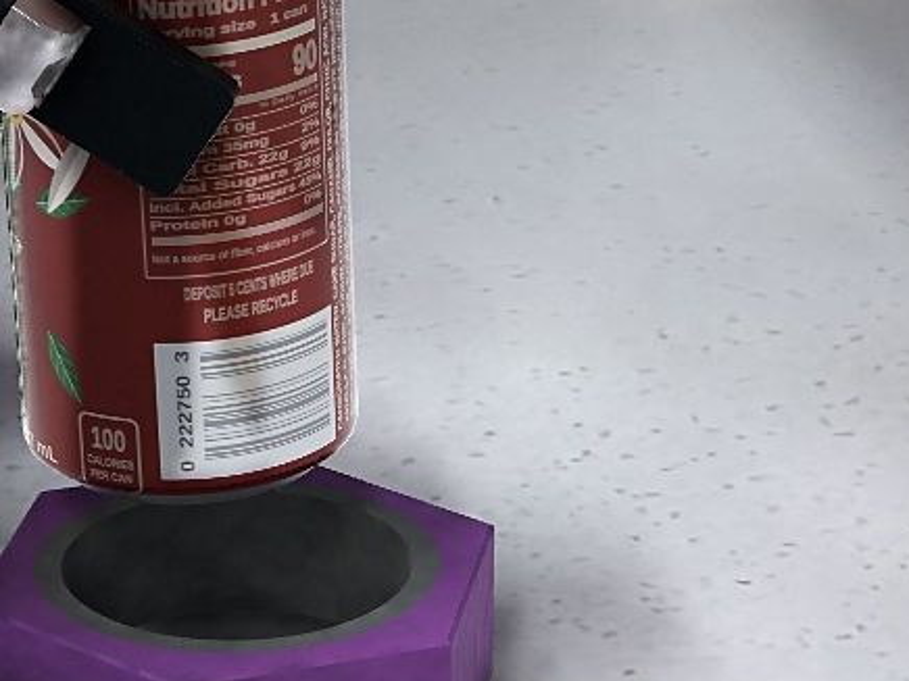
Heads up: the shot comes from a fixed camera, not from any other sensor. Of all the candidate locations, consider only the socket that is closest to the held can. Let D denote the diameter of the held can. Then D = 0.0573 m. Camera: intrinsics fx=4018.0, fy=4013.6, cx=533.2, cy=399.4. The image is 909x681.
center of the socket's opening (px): [237, 562]
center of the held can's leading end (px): [192, 449]
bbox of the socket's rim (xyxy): [61, 491, 411, 639]
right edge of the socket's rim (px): [412, 559]
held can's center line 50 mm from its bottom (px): [177, 176]
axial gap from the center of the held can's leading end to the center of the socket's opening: 11.9 mm
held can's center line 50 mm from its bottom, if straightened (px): [187, 174]

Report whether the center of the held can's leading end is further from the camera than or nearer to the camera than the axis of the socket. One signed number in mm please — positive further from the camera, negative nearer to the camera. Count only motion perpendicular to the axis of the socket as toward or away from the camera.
20.9

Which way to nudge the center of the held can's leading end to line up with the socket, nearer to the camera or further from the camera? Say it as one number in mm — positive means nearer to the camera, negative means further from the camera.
20.9

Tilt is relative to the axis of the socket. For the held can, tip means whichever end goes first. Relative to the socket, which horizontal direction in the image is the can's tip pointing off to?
Right
